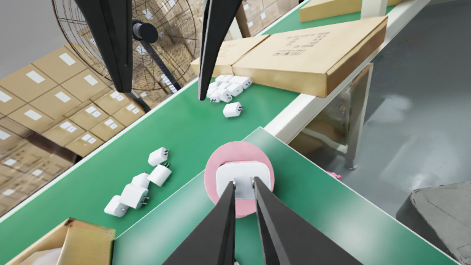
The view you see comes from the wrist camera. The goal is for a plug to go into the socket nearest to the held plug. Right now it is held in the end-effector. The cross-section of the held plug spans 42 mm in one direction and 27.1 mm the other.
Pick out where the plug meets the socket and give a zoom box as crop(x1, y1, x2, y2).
crop(190, 120, 300, 230)
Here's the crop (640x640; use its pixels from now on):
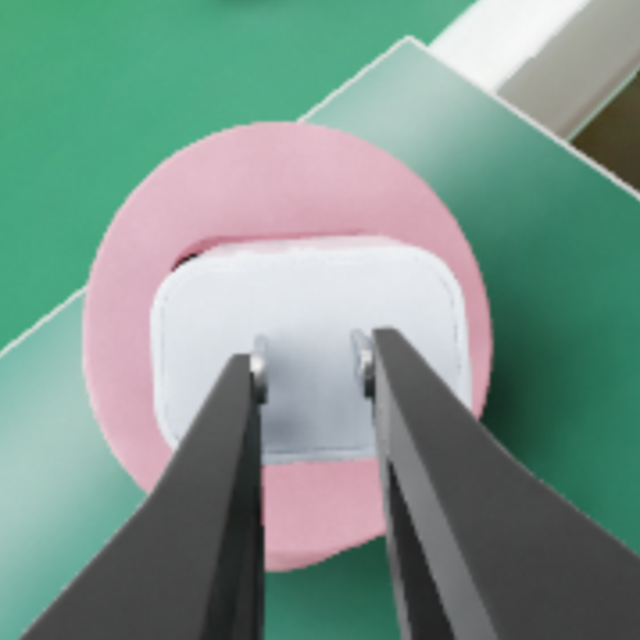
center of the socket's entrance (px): (296, 320)
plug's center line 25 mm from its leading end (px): (307, 336)
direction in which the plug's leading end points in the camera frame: [0.03, 0.14, 0.99]
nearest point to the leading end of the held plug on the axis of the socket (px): (304, 316)
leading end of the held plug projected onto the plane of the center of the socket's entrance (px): (296, 319)
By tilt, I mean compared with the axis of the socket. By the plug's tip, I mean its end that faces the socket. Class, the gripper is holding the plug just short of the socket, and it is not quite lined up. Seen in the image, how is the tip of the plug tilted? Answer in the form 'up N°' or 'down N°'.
up 13°
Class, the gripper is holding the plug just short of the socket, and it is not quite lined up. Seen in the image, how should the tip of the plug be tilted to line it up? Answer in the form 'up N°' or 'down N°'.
down 13°
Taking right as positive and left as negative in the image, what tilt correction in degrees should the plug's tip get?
-12°
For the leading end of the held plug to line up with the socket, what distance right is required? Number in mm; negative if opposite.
0.0
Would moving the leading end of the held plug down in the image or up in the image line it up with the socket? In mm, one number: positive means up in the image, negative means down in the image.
-0.2
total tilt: 18°
